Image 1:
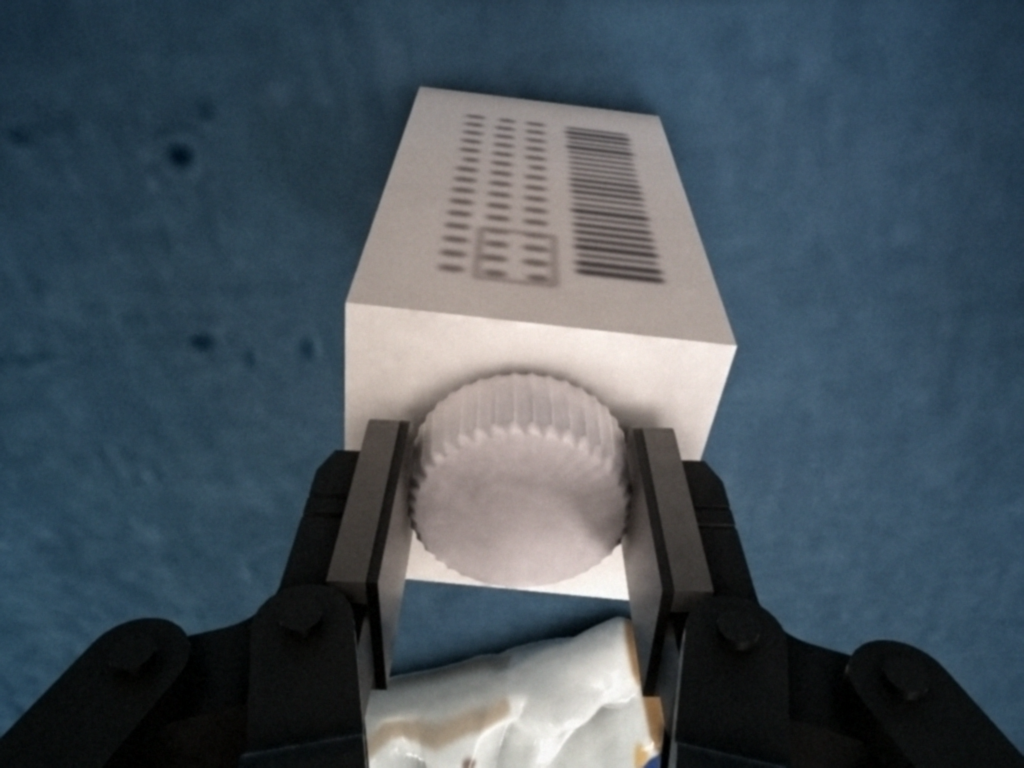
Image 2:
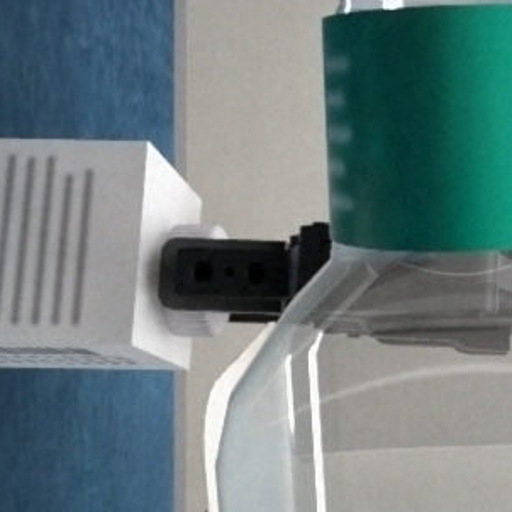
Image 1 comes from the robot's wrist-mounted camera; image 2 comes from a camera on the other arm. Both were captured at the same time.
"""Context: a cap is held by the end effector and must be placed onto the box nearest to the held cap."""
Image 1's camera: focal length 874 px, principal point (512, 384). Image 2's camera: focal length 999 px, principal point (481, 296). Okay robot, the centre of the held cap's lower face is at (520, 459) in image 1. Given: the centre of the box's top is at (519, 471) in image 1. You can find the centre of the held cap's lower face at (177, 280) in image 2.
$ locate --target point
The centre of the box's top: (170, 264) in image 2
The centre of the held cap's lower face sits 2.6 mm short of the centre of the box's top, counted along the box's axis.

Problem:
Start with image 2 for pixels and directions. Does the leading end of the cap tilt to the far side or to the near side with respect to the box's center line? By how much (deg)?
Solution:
Far side, 1°
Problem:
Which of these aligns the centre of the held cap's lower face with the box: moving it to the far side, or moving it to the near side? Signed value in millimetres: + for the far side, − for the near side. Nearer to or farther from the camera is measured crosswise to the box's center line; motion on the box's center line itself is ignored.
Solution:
1
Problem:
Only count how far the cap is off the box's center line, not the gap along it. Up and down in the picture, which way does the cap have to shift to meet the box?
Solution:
Up
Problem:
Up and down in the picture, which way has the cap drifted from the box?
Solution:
Down
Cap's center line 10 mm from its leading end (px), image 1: (520, 499)
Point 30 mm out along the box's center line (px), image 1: (516, 604)
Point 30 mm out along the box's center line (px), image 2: (262, 266)
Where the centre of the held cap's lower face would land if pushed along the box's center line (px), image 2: (169, 279)
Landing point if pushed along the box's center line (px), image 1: (520, 449)
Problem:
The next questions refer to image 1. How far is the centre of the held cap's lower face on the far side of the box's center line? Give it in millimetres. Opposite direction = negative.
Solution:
-5
